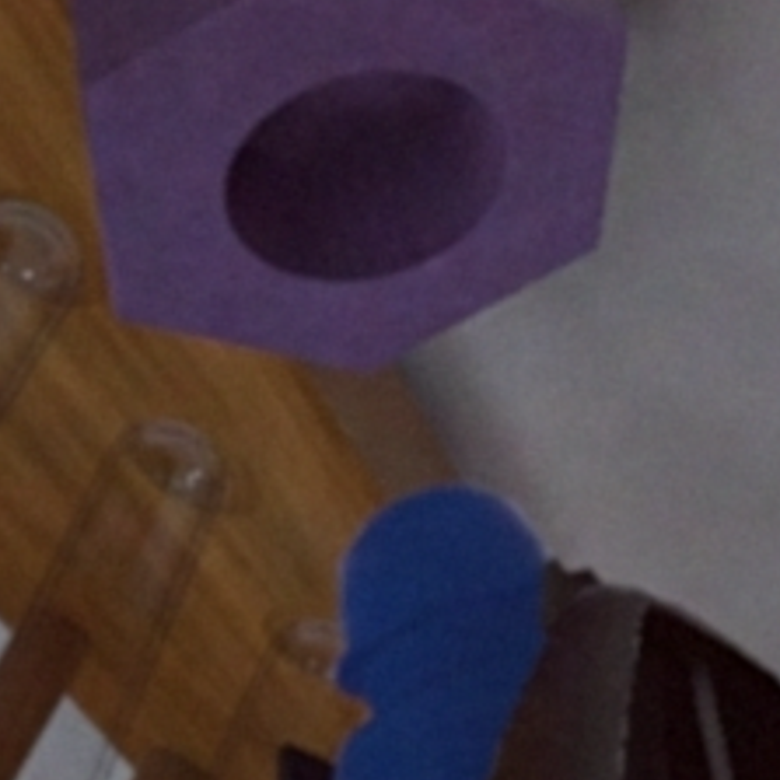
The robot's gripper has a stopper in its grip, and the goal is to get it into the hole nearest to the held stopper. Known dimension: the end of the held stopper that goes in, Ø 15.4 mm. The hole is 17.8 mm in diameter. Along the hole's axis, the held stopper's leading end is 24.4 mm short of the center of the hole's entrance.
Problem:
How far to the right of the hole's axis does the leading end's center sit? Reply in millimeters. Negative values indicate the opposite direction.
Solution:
-2.1
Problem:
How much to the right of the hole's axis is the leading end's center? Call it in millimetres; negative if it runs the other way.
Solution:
-2.1
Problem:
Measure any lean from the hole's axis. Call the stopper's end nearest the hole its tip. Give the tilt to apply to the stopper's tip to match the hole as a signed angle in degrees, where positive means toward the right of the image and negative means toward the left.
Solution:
+3°
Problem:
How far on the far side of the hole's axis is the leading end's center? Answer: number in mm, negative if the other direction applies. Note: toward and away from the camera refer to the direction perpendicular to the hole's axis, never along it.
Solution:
0.1
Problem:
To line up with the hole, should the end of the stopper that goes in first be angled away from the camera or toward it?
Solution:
away
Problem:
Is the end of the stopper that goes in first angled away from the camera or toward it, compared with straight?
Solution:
toward
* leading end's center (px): (421, 516)
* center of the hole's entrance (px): (368, 181)
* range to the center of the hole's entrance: 9.9 cm
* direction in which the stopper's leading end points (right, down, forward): [-0.33, -0.78, 0.54]
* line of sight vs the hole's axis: 45°
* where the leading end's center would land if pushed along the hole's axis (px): (336, 191)
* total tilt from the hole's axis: 12°
